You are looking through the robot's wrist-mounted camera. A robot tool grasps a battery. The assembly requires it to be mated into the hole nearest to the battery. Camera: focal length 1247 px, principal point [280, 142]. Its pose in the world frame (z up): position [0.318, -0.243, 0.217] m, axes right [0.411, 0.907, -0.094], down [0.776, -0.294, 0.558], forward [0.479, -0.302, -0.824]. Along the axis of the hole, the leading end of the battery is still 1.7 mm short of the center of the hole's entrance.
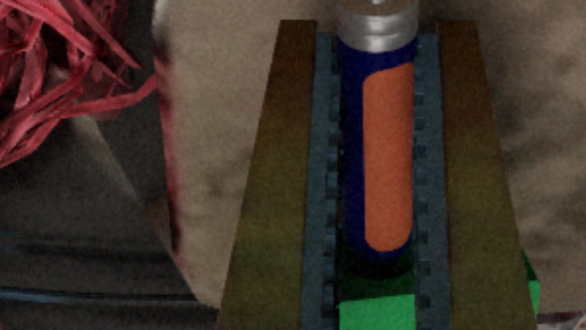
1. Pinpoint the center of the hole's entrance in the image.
[377, 254]

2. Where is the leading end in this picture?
[378, 236]

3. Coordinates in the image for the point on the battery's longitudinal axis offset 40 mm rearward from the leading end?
[376, 16]

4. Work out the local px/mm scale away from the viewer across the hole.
4.4

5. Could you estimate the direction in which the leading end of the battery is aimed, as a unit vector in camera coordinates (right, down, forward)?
[0.06, 0.73, 0.68]

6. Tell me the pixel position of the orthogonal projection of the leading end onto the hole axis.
[377, 245]

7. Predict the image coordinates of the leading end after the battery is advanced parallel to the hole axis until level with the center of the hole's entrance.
[378, 245]

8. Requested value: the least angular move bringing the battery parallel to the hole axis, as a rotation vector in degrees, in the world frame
[-4, -9, -1]

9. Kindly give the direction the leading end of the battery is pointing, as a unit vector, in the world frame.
[0.92, -0.37, -0.16]

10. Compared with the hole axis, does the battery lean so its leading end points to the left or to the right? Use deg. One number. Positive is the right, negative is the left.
1

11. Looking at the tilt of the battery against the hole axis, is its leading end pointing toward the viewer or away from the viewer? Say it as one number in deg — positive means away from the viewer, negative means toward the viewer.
9

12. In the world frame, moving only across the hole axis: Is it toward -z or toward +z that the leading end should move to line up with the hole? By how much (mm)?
+z, 2.0 mm
